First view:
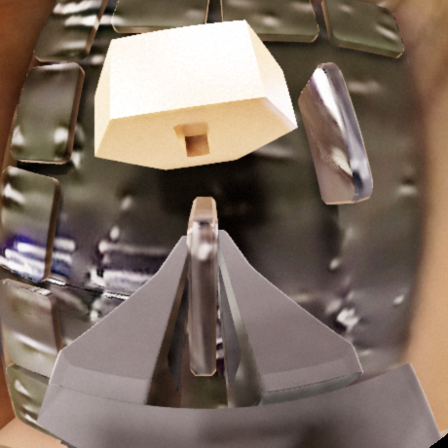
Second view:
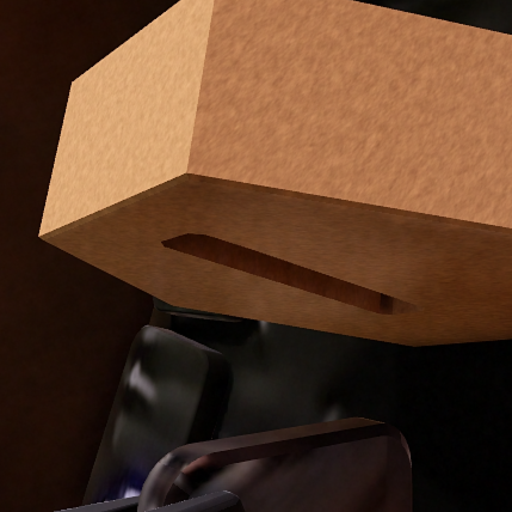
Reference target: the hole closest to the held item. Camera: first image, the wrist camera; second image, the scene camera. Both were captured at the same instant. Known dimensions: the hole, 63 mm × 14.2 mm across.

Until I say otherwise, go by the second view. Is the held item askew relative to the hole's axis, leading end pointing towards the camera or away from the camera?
towards

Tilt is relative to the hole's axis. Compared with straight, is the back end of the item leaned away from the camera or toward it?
Away from the camera

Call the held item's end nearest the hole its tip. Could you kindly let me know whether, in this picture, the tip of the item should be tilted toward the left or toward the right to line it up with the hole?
The tip should be tilted toward the right.

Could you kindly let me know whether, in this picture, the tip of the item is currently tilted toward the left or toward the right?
The tip is tilted toward the left.

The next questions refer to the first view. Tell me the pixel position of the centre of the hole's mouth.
[195, 143]

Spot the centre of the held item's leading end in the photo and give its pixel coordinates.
[203, 205]

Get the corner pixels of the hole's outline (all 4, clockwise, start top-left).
[172, 125], [209, 120], [210, 154], [187, 157]

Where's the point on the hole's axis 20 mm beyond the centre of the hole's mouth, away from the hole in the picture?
[201, 183]

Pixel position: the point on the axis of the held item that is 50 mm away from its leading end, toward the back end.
[204, 294]

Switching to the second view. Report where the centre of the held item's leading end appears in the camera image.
[290, 432]

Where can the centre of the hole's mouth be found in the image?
[305, 279]

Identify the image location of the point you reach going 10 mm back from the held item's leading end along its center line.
[289, 484]

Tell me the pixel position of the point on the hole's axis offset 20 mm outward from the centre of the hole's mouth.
[295, 377]

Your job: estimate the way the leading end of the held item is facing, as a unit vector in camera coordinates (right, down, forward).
[0.01, -1.00, 0.02]

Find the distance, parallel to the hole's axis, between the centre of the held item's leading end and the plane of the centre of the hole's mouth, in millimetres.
31 mm

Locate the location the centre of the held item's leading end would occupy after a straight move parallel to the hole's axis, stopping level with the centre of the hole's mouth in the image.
[306, 280]

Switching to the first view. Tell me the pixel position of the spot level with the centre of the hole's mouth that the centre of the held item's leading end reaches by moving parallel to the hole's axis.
[195, 143]
